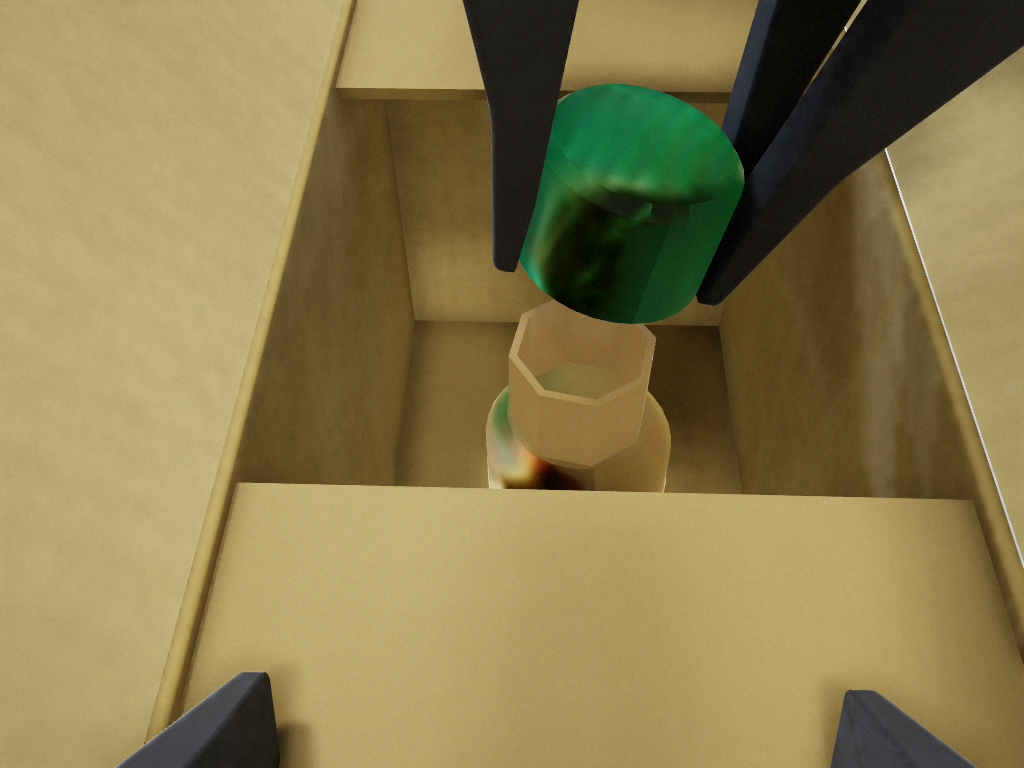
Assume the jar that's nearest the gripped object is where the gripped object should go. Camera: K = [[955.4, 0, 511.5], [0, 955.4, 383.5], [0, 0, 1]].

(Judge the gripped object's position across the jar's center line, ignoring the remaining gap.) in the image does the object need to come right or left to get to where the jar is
left

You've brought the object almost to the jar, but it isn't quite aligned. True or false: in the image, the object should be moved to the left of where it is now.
True

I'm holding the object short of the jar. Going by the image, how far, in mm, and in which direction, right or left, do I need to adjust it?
3.0 mm, left

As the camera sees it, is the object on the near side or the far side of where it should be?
the far side

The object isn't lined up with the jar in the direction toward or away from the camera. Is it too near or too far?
Too far

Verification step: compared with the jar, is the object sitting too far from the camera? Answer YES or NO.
YES

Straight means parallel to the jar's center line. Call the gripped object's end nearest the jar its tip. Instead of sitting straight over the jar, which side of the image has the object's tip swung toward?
Left
